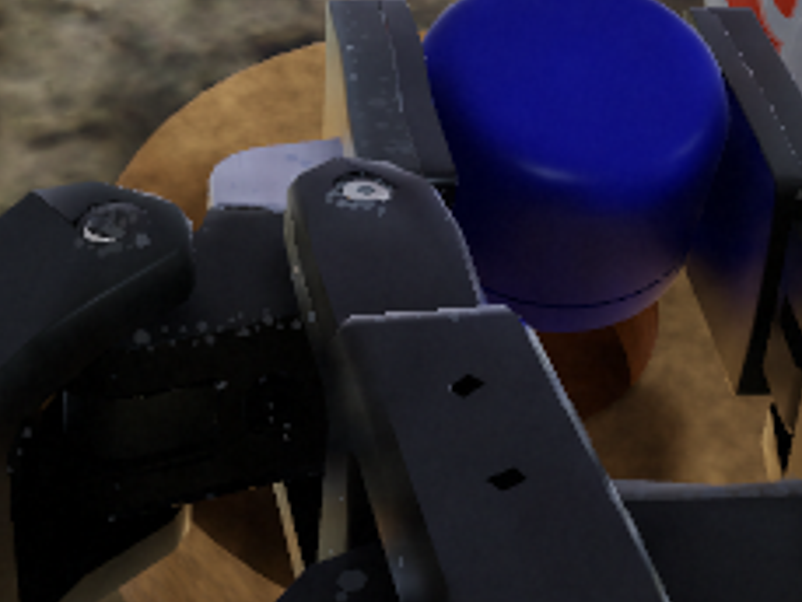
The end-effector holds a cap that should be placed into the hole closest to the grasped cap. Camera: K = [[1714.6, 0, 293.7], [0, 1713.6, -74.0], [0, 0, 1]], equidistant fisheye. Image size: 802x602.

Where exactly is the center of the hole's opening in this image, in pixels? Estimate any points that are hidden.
[491, 292]

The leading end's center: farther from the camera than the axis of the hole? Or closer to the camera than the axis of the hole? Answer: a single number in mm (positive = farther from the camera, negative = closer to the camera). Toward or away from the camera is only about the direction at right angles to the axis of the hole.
4.4

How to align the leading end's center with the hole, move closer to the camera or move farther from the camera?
closer

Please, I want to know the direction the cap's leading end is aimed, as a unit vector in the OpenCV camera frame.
[-0.06, 0.76, 0.65]

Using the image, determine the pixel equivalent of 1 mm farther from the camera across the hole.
7.6

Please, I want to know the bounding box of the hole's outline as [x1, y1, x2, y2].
[319, 168, 659, 432]

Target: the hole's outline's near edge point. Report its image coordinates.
[452, 425]

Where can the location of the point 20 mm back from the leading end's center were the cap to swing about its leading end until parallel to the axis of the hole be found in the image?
[584, 62]

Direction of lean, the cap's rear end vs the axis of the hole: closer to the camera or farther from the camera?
closer

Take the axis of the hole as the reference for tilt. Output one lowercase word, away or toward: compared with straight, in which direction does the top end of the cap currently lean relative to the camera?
toward

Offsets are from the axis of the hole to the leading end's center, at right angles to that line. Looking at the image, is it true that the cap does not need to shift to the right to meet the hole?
Yes

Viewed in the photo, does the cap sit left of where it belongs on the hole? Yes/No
No

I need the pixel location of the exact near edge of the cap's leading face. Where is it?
[512, 328]

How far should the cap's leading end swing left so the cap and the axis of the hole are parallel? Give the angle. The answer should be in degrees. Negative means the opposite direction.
1
